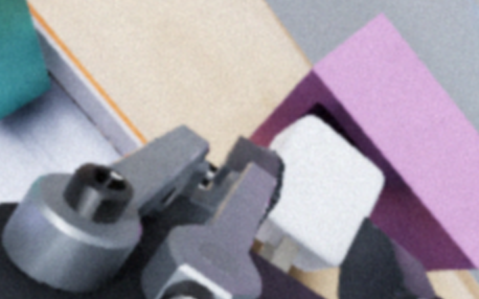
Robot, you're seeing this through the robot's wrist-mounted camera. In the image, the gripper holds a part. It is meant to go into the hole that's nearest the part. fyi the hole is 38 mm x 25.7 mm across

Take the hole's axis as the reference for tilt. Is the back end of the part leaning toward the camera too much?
Yes
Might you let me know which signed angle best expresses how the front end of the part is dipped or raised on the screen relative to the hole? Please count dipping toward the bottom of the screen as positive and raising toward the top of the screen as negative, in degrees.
-16°
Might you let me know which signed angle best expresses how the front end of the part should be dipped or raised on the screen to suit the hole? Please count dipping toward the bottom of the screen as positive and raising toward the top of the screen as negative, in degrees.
+16°
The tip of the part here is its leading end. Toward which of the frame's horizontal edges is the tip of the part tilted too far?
Toward the top edge
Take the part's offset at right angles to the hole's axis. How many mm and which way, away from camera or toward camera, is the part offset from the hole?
10.8 mm toward the camera.
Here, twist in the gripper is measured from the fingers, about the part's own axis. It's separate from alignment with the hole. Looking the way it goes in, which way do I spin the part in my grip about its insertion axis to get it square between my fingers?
Counterclockwise
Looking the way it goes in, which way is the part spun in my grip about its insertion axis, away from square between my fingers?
Clockwise
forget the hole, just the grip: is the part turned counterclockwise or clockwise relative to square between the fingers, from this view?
clockwise
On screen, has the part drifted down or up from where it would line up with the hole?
Up
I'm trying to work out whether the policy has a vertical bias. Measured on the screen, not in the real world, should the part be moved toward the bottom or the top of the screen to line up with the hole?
Bottom
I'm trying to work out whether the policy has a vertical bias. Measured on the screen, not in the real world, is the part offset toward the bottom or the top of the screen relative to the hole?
Top
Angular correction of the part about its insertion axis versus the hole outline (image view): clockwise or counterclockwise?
counterclockwise
